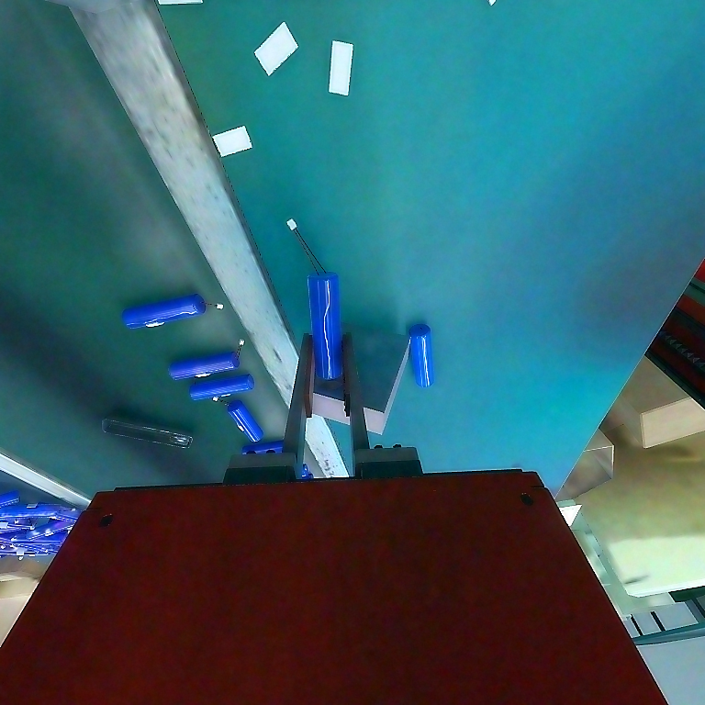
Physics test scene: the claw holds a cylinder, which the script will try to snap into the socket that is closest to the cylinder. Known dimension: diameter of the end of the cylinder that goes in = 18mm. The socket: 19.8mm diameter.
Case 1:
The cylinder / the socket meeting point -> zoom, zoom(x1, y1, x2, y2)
zoom(280, 260, 440, 420)
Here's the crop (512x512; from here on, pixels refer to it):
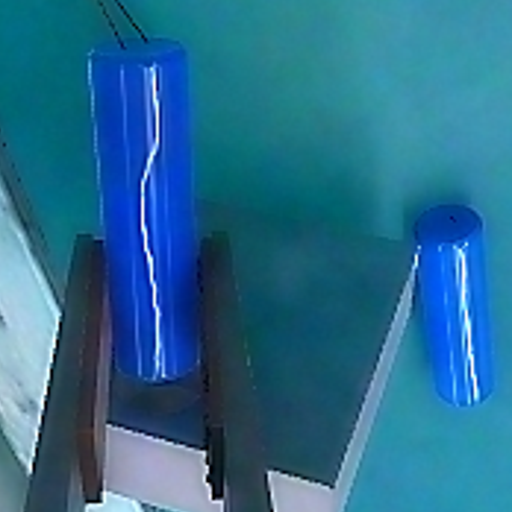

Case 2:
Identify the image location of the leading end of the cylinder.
(157, 362)

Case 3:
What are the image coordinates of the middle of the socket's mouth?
(161, 379)

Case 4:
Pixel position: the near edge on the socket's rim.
(165, 414)

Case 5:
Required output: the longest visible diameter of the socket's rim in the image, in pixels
93

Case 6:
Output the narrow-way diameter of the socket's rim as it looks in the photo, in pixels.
67

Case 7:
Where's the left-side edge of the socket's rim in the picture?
(115, 384)

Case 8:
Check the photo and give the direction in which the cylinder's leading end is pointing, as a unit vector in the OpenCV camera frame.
[0.02, 0.89, 0.45]

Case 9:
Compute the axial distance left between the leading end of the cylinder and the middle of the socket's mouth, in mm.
5

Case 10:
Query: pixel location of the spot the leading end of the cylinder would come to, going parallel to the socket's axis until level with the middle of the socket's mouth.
(159, 378)

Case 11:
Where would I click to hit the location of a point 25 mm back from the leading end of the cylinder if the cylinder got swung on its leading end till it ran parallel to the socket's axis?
(149, 274)

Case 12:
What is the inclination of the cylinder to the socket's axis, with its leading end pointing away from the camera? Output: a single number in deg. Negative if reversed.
-16

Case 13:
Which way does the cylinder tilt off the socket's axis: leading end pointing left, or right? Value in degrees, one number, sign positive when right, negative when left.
-1
